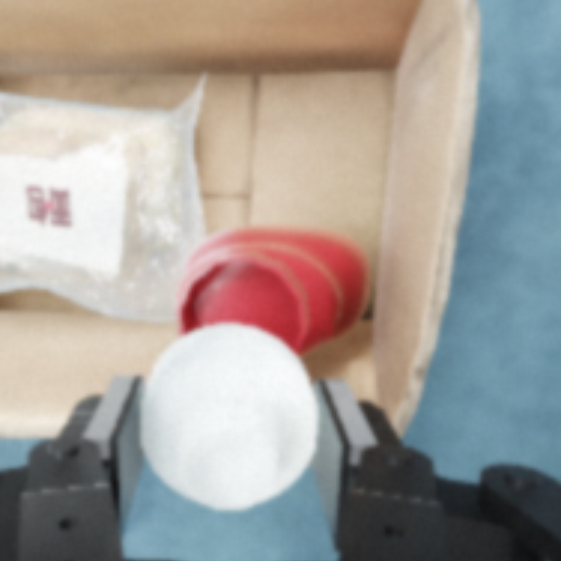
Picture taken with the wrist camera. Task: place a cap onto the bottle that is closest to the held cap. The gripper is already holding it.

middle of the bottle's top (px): [240, 321]
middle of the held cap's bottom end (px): [228, 403]
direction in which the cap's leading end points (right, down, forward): [0.02, -0.25, 0.97]
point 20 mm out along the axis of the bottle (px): [225, 336]
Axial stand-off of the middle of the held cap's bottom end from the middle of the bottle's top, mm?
Can't tell exactly when looking along the axis: about 5 to 24 mm. A side view would help.
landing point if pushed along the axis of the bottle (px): [239, 385]
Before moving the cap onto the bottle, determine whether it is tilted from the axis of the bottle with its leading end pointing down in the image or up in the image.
up
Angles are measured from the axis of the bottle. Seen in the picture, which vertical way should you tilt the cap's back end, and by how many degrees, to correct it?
Up, 4.0°
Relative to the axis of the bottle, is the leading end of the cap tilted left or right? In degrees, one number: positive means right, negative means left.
-10.8
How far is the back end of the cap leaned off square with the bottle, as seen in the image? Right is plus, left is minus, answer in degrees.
10.8°
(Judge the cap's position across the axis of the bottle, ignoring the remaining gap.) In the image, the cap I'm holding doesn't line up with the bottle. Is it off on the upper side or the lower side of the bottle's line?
lower
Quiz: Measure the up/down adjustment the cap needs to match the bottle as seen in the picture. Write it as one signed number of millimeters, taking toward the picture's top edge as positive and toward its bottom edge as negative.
+17.9 mm
